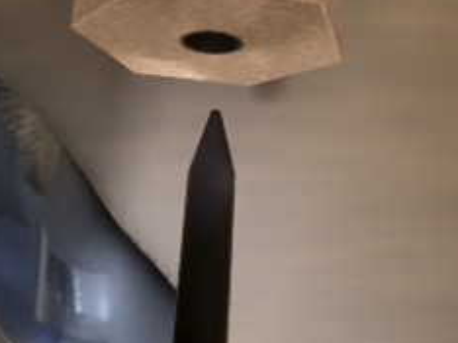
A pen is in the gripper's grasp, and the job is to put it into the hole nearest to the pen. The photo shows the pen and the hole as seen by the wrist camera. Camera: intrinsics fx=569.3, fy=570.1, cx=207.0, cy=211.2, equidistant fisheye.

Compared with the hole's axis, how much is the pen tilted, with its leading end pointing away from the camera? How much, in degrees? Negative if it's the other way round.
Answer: 8

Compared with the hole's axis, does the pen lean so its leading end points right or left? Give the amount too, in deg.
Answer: 0 degrees
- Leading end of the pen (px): [215, 111]
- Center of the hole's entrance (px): [211, 43]
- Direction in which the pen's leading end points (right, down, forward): [0.07, -0.97, 0.24]
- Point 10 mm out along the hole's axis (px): [208, 90]
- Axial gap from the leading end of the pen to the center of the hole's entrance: 14.0 mm
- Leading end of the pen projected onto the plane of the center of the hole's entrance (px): [220, 44]
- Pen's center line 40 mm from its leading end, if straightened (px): [202, 322]
